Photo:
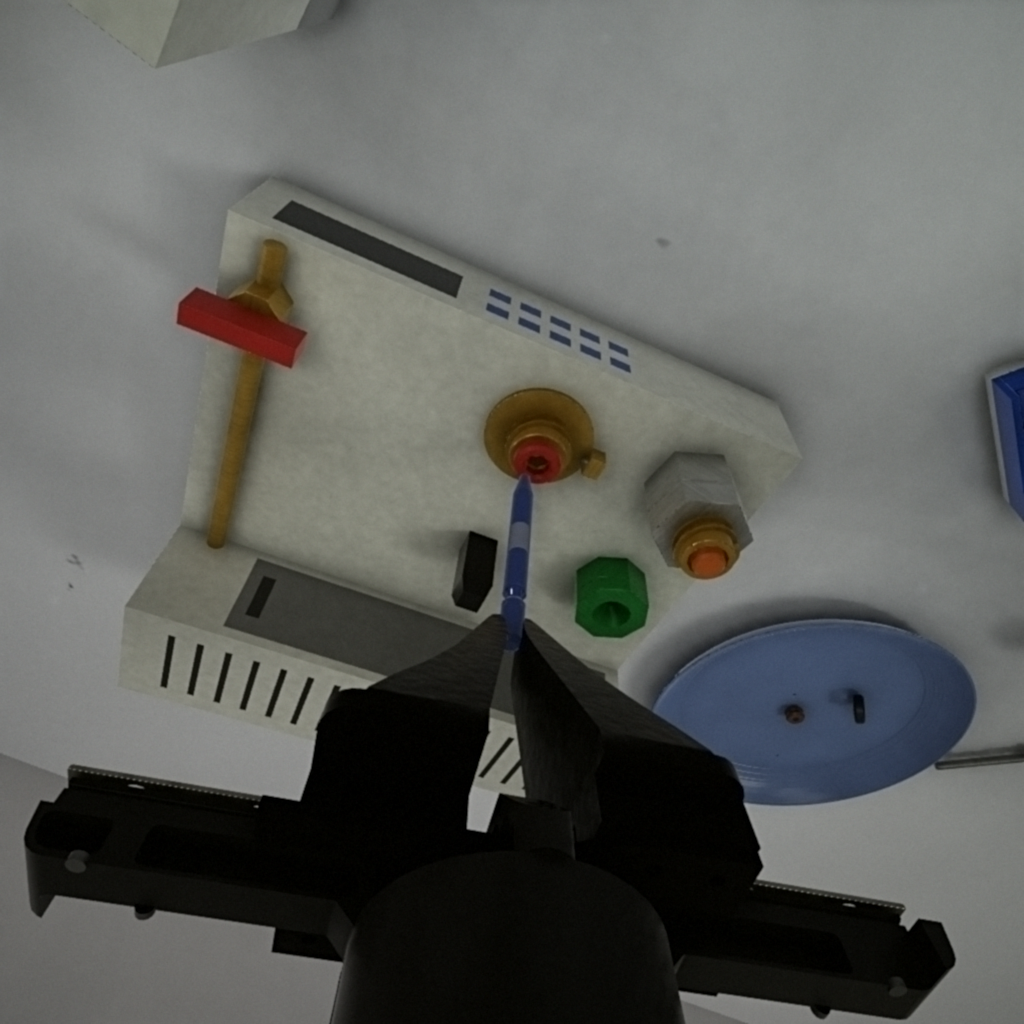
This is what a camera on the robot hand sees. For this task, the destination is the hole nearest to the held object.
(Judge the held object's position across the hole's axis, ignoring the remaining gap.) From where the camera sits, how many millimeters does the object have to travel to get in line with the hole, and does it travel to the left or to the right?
4.3 mm, to the right
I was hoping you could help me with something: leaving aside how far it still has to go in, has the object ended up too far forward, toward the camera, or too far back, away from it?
back
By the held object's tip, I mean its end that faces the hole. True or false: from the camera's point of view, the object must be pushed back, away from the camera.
False
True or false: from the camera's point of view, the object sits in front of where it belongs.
False
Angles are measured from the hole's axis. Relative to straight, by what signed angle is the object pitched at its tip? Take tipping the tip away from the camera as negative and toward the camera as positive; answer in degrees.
+4.0°
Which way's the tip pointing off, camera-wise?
Toward the camera.
